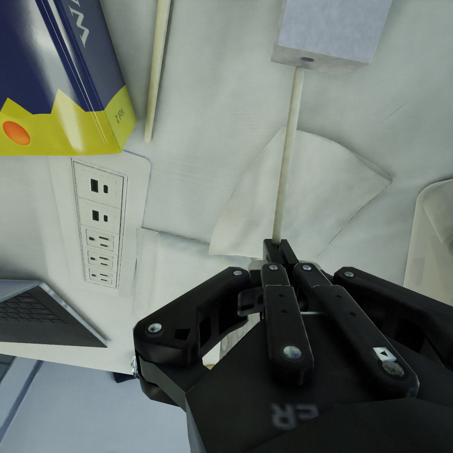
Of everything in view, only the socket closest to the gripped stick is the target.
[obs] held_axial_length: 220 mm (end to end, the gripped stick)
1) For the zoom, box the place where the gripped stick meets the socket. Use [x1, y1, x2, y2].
[240, 10, 340, 110]
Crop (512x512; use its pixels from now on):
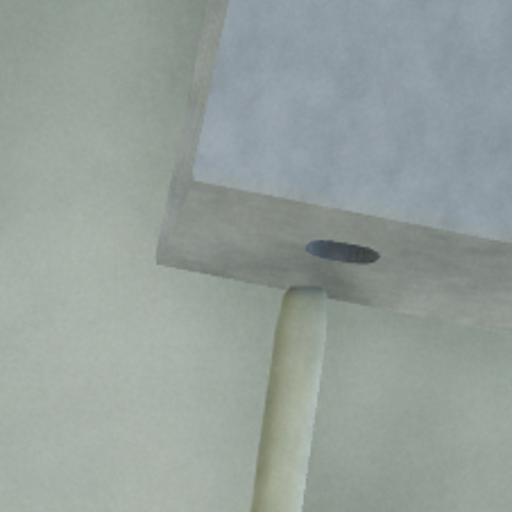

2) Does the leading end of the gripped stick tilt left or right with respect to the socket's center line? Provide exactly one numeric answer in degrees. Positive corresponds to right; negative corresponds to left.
-7

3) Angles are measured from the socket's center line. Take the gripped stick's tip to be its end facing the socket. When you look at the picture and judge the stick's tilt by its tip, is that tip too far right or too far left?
The tip is too far left.

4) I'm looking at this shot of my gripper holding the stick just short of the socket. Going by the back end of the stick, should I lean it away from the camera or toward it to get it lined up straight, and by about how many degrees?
Toward the camera, 14°

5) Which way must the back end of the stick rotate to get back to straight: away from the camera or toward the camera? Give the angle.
Toward the camera, 14°

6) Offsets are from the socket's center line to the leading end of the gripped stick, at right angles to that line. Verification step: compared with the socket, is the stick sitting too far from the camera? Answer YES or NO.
YES

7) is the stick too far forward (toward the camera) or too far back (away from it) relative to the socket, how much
too far back, 4.5 mm

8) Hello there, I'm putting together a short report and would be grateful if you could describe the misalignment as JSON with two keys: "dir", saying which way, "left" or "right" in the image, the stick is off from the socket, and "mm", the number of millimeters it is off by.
{"dir": "left", "mm": 2.2}
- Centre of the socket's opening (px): (342, 252)
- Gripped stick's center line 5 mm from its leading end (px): (296, 355)
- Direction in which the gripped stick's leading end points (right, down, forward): [0.00, -0.83, -0.56]
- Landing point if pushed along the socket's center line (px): (311, 263)
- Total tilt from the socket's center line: 16°
